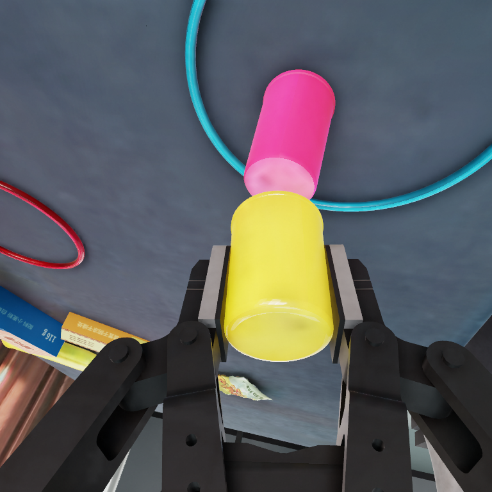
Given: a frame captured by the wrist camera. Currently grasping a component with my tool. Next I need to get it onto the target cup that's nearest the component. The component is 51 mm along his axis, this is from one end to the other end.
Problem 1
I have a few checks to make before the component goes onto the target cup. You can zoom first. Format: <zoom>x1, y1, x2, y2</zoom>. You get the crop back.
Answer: <zoom>100, 100, 380, 380</zoom>
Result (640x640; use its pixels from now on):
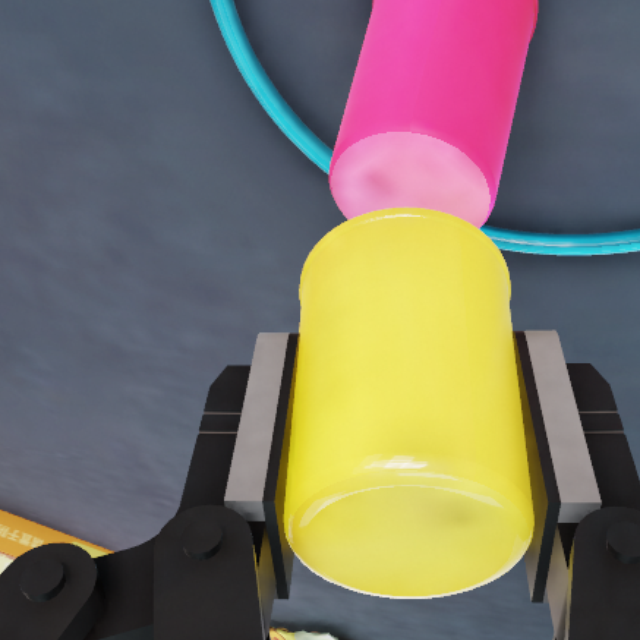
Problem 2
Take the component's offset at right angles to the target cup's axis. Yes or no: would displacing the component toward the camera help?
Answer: Yes
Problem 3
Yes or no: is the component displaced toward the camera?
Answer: No
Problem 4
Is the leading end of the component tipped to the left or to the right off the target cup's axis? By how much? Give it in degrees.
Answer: Left, 9 degrees
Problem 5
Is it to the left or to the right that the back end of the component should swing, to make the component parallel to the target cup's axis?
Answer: Left
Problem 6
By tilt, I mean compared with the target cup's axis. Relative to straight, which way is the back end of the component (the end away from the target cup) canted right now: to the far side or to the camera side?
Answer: Camera side
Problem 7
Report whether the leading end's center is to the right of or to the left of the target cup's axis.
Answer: Right
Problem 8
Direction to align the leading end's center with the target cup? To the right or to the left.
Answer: Left
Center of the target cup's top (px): x=408, y=197
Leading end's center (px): x=403, y=290
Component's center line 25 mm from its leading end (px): x=405, y=397
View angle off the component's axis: 42 degrees
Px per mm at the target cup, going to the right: 6.0
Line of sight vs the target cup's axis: 46 degrees
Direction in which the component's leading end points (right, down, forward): [0.05, -0.71, 0.70]
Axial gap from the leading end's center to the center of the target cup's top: 6 mm
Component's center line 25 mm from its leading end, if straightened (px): x=376, y=409
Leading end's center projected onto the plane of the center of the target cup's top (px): x=410, y=264
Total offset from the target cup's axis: 17 mm
